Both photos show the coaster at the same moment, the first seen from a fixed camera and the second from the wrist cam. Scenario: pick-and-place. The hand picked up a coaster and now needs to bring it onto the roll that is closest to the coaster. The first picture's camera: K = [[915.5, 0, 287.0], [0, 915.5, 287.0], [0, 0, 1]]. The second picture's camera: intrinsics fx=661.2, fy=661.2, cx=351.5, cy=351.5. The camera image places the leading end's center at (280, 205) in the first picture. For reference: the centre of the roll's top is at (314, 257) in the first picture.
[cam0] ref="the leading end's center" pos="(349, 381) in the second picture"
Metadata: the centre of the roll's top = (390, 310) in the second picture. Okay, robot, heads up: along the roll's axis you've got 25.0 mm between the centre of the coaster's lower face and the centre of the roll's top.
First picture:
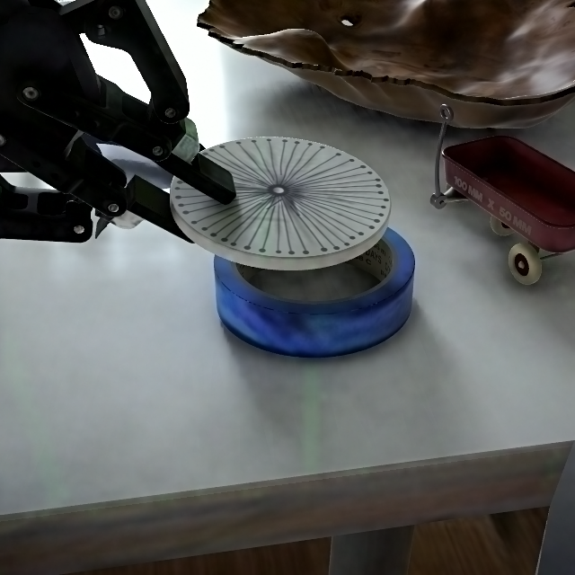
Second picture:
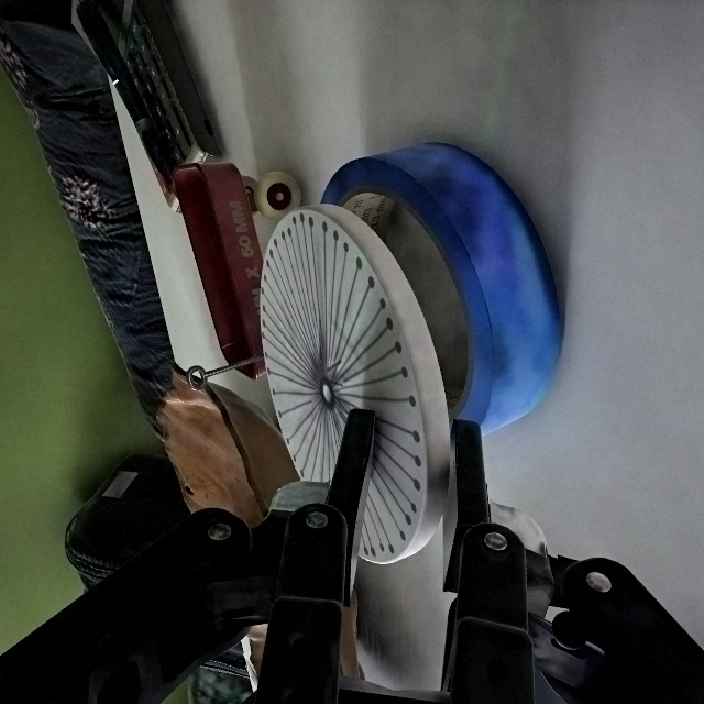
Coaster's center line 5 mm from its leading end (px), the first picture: (280, 196)
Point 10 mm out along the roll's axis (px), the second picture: (363, 320)
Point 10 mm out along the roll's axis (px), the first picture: (314, 239)

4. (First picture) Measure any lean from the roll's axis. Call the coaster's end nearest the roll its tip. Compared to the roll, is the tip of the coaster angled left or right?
Left.

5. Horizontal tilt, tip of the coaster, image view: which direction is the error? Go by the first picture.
Left
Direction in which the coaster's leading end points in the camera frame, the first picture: [-0.07, 0.78, 0.62]

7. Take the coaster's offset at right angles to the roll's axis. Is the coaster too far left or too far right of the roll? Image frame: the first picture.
left

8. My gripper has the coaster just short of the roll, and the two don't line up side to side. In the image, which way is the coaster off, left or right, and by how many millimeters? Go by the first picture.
Left, 16.0 mm
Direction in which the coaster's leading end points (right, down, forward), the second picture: [0.88, -0.21, 0.43]

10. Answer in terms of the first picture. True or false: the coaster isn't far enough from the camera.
False

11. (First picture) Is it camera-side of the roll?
No.
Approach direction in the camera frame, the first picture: [0.01, 0.83, 0.55]

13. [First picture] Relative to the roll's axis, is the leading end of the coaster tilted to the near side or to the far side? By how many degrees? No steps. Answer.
Far side, 5 deg
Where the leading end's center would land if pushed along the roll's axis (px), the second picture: (417, 353)
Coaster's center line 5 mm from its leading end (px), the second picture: (333, 385)
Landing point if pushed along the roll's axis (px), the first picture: (280, 250)
